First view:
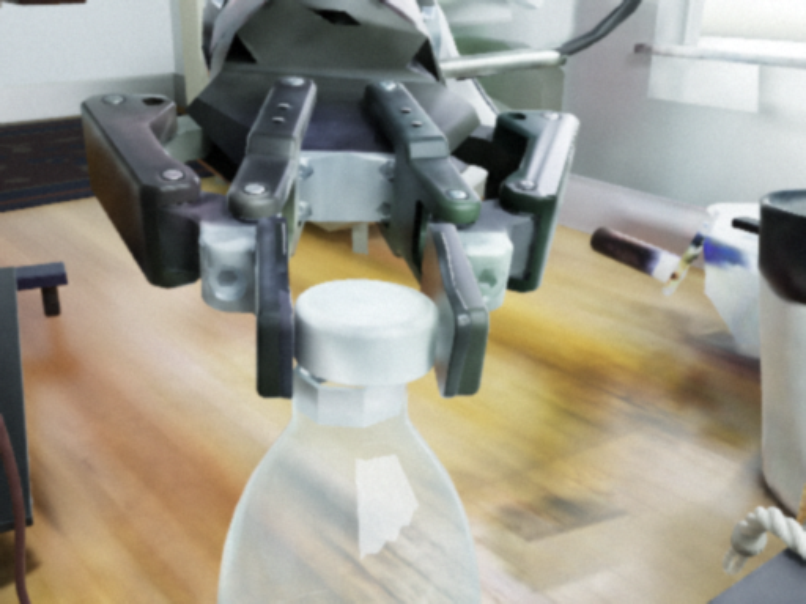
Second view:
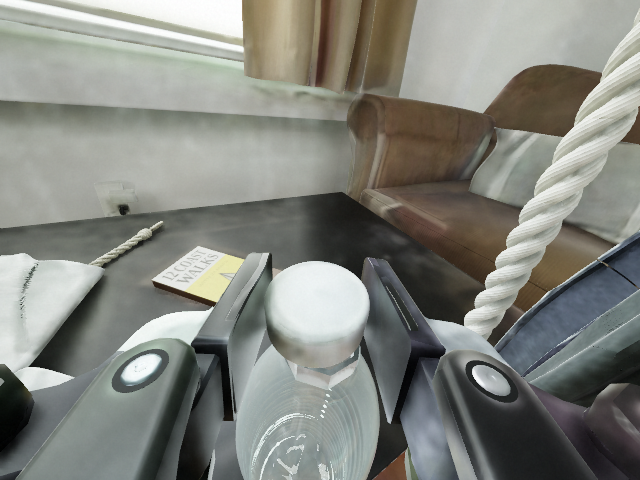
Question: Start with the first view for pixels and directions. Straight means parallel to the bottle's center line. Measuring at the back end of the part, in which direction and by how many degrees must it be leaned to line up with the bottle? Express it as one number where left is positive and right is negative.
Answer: +3.4°
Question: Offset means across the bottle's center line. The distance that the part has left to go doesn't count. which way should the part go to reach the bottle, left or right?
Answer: left
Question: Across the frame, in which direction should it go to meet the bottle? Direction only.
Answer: left
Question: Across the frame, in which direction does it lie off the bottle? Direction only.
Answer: right
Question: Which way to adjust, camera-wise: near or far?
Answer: Far.
